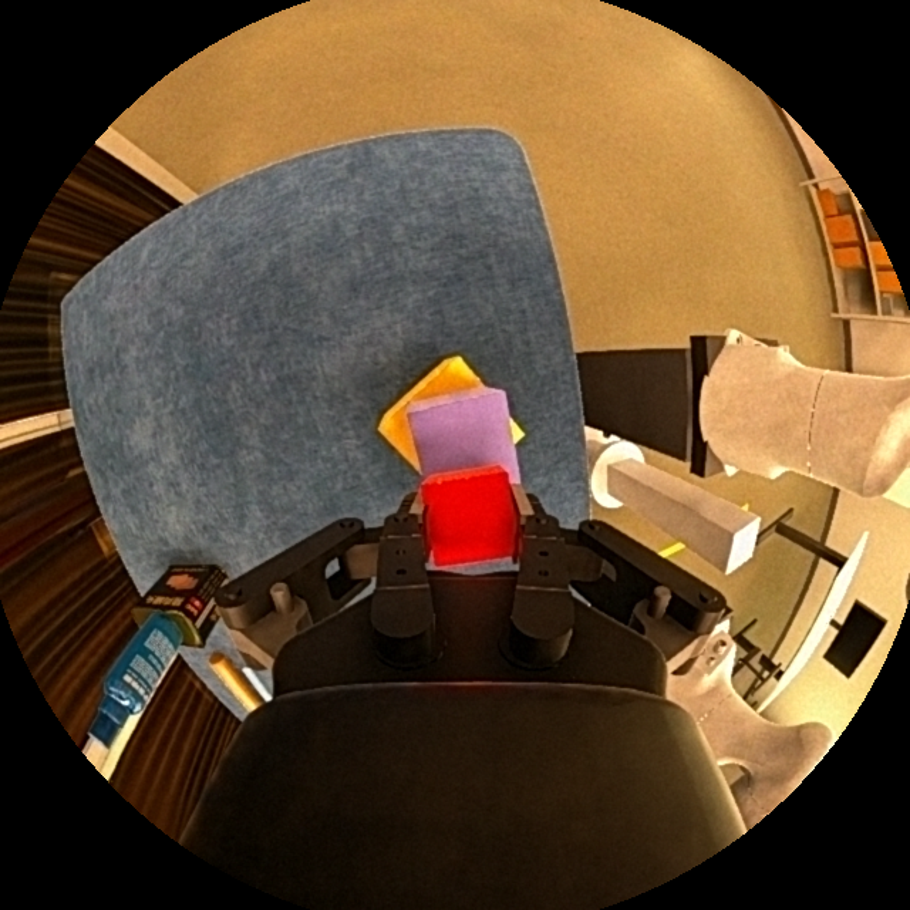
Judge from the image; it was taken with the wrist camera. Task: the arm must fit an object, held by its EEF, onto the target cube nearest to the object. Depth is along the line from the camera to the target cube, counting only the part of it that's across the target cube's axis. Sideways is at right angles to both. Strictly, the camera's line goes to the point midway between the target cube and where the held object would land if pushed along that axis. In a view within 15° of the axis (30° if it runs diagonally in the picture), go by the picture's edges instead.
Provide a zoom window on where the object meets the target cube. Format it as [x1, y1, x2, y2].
[270, 330, 580, 640]
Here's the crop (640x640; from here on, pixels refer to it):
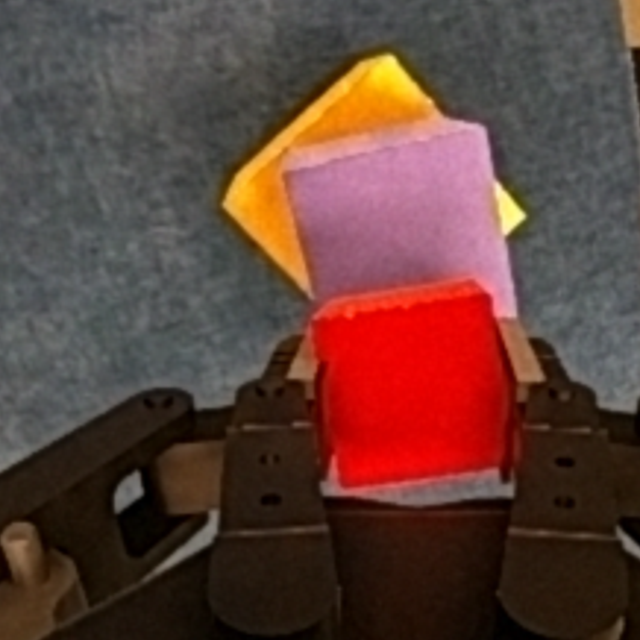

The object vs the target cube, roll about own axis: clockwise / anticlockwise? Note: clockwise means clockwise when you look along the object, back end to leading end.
clockwise

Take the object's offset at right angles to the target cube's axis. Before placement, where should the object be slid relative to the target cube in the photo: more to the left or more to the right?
It should be slid more to the right.

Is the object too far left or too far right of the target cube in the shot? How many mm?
Left, 12.8 mm

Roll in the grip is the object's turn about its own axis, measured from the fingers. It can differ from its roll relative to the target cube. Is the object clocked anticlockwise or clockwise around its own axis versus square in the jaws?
anticlockwise

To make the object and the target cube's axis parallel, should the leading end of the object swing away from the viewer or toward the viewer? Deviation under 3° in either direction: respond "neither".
toward

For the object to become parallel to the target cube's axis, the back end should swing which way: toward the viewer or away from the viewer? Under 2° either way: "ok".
away

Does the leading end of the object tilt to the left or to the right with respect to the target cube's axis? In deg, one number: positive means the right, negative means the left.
+3.8

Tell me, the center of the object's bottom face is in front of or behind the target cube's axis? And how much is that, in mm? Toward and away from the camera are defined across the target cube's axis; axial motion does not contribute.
21.9 mm behind

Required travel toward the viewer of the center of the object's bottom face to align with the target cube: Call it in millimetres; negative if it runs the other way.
+21.9
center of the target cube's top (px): [406, 247]
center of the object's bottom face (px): [414, 360]
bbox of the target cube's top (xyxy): [280, 124, 518, 365]
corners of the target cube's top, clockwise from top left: [280, 172], [485, 124], [518, 315], [330, 365]
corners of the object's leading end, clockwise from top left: [330, 300], [475, 277], [494, 417], [354, 437]
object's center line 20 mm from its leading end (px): [414, 379]
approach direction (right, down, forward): [-0.15, -0.25, 0.96]
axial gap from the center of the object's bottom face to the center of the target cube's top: 9.9 mm
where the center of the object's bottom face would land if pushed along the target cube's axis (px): [406, 345]
